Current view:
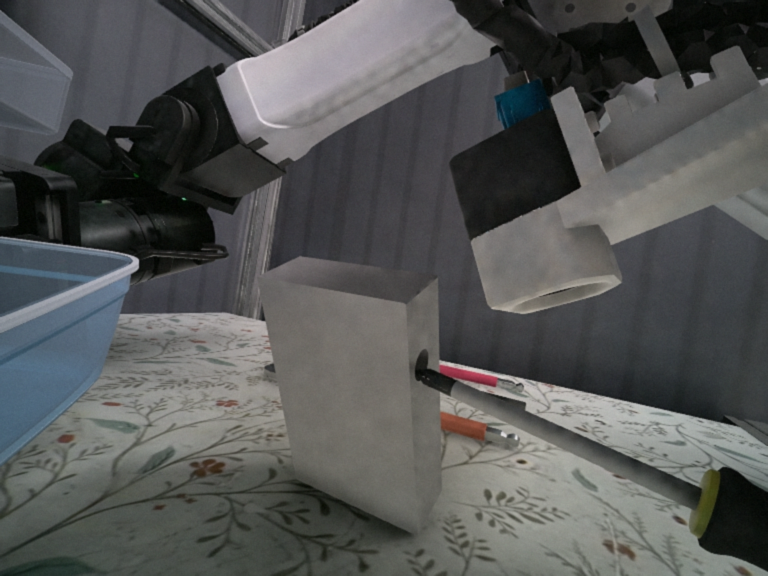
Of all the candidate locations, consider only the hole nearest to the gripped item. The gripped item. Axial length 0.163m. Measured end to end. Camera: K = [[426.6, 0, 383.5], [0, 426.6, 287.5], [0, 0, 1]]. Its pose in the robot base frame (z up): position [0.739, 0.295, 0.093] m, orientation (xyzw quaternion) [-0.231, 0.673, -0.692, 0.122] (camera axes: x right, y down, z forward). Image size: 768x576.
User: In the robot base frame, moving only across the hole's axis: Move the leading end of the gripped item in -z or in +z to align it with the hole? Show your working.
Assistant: Move down in the image ≈ -2.5 mm, along [0.00, 0.20, -0.98]
Move away from the camera ≈ 4.3 mm, along [0.00, -0.98, -0.20]
z: -2.5 × -0.98 + 4.3 × -0.2 = 1.6 mm
=> +z
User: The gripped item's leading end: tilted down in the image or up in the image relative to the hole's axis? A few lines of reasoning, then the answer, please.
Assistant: Leading end at (415, 371)
50 mm back along its center line: (574, 443)
If it were straight, that would be at (582, 415)
The difference has a component of 28.9 px down in the image
At about 3.88 px/mm, that's 28.9 / 3.88 = 7.4 mm
Its tail end leans asin(7.4 / 50) = 9° that way, so its leading end points up in the image
=> Up
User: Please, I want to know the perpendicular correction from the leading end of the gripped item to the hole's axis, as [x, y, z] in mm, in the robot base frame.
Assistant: [0.0, -4.7, 1.6]
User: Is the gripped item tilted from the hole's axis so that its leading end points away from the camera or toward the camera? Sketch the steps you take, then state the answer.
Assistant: If it were straight, the gripped item would be seen about 67° from end-on
It's seen about 63° from end-on
Its tail end leans 67 - 63 = 4° toward the camera, so its leading end points away from the camera
=> Away
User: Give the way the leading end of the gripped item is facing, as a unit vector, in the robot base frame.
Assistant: [0.99, -0.10, 0.13]
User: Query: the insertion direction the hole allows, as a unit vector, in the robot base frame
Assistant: [1.00, 0.00, 0.00]
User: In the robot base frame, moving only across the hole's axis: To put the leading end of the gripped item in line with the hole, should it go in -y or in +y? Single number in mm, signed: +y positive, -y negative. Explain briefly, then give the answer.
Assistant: Move down in the image ≈ -2.5 mm, along [0.00, 0.20, -0.98]
Move away from the camera ≈ 4.3 mm, along [0.00, -0.98, -0.20]
y: -2.5 × 0.2 + 4.3 × -0.98 = -4.7 mm
=> -4.7
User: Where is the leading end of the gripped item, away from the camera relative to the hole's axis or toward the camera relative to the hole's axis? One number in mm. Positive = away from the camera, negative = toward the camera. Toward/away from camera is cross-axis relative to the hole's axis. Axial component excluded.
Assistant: -4.3
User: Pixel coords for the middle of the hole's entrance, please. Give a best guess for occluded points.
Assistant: (421, 365)
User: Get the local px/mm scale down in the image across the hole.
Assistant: 3.0
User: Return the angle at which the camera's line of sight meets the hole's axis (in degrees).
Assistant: 68
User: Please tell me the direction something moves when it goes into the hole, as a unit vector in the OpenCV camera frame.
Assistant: [-0.86, -0.14, 0.48]
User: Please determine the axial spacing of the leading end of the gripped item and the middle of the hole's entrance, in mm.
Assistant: 0.1
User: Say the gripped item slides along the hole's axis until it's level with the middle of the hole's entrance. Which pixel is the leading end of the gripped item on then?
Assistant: (415, 371)
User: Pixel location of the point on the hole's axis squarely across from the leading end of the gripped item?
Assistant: (422, 365)
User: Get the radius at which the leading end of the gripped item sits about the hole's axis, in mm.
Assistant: 5.0
